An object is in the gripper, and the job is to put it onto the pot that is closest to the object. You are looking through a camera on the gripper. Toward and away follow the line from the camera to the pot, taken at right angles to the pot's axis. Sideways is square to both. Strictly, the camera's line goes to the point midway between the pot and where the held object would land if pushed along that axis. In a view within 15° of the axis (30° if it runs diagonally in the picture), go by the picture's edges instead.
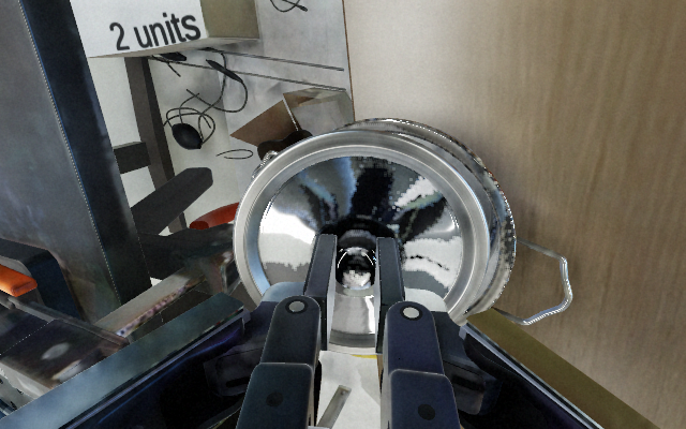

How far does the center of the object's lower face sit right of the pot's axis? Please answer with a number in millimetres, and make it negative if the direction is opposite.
-5.2
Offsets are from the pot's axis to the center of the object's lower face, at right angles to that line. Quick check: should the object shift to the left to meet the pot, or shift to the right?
It should shift to the right.
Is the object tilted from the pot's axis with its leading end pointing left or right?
left
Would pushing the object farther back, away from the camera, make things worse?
Yes
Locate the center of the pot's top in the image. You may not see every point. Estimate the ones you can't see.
[385, 239]
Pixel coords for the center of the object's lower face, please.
[357, 254]
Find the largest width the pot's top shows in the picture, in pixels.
244 px
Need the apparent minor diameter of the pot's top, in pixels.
207 px
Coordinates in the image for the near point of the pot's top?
[461, 142]
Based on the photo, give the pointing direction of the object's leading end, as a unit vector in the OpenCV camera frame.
[0.09, -0.41, 0.91]
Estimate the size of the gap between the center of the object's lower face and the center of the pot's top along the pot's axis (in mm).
15.1 mm
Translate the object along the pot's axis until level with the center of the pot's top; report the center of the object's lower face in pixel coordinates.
[370, 238]
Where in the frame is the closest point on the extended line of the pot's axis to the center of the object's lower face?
[373, 256]
